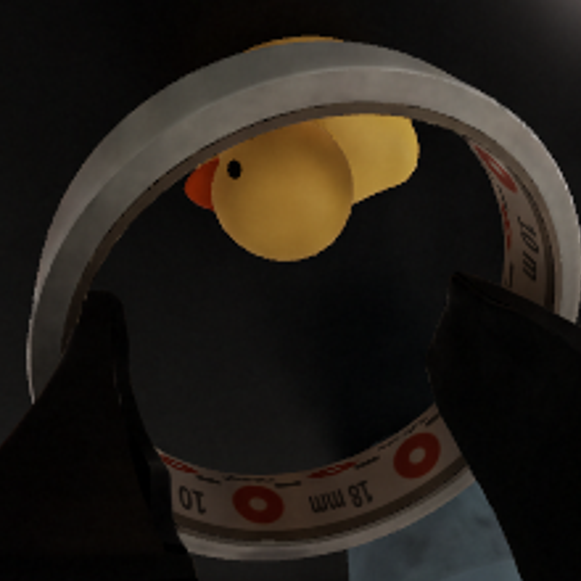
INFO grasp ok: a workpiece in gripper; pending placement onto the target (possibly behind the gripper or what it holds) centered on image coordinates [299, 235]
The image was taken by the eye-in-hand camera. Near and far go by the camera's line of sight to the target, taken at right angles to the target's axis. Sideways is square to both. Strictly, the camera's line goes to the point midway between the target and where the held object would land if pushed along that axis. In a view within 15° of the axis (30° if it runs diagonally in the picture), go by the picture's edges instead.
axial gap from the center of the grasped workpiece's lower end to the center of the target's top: 17 mm
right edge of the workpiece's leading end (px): [532, 204]

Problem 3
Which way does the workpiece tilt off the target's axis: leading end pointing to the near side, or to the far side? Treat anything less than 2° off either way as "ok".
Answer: far side

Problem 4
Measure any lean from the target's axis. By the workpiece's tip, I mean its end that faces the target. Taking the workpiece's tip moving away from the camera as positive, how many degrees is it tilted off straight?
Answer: 16°
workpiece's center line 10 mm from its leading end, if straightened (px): [315, 350]

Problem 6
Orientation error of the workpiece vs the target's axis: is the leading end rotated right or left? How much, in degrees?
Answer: 5° left

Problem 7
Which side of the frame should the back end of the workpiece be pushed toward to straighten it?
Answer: Left
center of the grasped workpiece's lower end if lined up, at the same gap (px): [321, 301]
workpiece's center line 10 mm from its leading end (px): [317, 337]
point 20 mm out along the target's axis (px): [326, 315]
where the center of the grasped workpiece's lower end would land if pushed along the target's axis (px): [281, 238]
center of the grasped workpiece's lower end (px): [302, 305]
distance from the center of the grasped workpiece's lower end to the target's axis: 3 mm
